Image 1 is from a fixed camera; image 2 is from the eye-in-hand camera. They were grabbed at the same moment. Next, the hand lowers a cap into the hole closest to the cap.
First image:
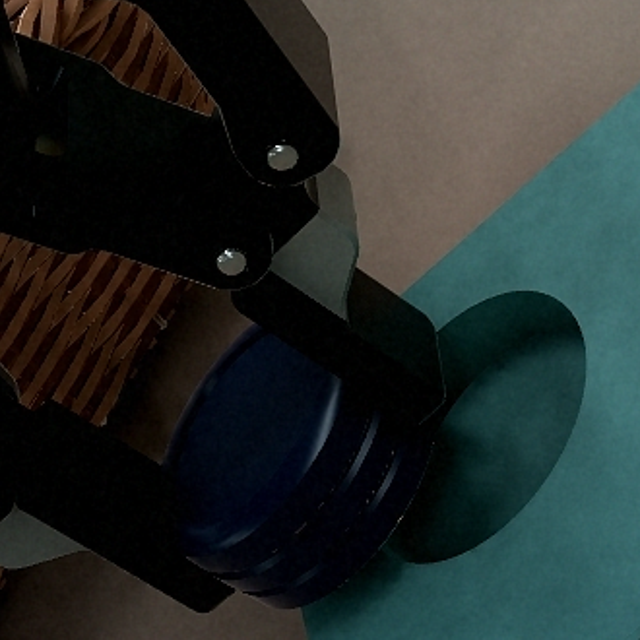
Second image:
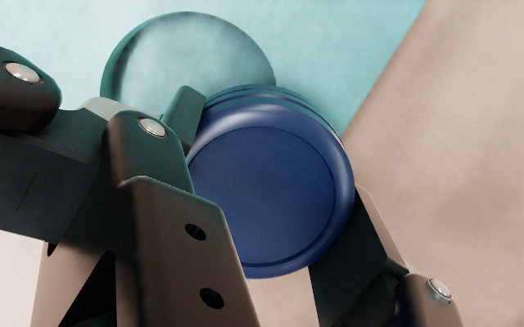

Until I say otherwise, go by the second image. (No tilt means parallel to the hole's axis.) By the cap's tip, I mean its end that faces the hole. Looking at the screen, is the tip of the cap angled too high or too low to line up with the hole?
Too high
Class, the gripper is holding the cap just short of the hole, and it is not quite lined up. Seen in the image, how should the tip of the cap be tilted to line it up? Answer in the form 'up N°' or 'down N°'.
down 5.1°
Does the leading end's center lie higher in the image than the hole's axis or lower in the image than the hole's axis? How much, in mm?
lower, 16.1 mm
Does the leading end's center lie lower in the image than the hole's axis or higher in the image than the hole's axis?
lower
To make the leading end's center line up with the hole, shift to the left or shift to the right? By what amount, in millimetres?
left, 17.1 mm
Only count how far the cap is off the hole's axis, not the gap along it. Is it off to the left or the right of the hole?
right
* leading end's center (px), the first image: [341, 480]
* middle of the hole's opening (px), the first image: [470, 424]
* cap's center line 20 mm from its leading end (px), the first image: [244, 420]
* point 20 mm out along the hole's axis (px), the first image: [380, 363]
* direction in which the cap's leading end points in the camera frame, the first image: [0.71, 0.50, 0.49]
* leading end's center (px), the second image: [256, 167]
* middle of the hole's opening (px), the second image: [190, 104]
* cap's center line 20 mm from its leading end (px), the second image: [258, 201]
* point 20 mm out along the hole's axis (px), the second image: [180, 120]
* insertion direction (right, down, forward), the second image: [-0.03, -0.29, 0.96]
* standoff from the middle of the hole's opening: 3.9 mm
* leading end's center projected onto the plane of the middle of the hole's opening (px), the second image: [255, 163]
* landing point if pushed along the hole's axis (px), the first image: [358, 491]
